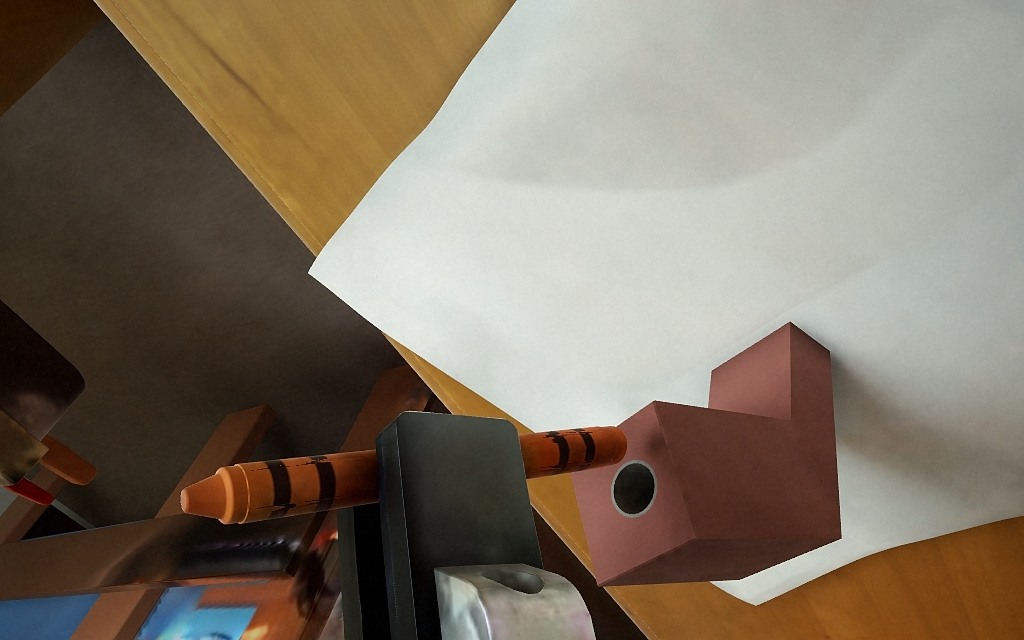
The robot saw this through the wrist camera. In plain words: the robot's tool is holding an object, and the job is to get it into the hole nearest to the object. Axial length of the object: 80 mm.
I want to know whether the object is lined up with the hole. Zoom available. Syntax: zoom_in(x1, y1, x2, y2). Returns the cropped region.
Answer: zoom_in(530, 310, 810, 590)
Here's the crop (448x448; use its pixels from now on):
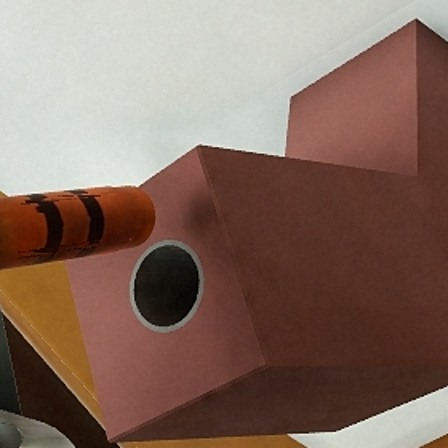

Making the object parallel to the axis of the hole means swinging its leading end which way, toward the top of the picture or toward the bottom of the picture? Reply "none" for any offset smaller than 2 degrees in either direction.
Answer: Down

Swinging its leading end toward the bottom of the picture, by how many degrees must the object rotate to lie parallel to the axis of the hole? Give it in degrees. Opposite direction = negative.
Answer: +9

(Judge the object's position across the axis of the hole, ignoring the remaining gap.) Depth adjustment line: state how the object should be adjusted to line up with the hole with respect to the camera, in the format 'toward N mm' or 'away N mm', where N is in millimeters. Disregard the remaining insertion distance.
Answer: away 4.8 mm

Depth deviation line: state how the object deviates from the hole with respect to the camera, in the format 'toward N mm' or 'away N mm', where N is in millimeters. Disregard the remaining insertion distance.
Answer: toward 4.8 mm

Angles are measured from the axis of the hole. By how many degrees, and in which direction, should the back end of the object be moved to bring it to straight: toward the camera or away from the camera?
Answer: 4°, away from the camera

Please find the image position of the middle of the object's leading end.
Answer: (132, 216)

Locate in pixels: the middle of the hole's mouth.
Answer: (165, 285)

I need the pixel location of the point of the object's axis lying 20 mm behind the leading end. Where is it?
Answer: (9, 232)

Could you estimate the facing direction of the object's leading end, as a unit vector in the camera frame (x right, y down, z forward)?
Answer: [0.78, 0.01, 0.62]

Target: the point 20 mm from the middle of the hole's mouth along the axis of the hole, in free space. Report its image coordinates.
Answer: (46, 279)

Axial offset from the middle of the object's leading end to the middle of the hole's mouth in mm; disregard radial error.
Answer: 10.8 mm

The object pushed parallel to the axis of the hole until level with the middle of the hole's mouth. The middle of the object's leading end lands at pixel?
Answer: (193, 222)

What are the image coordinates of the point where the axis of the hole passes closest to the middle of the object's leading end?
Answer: (103, 282)

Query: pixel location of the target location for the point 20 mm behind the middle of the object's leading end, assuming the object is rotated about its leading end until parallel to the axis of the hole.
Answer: (2, 204)
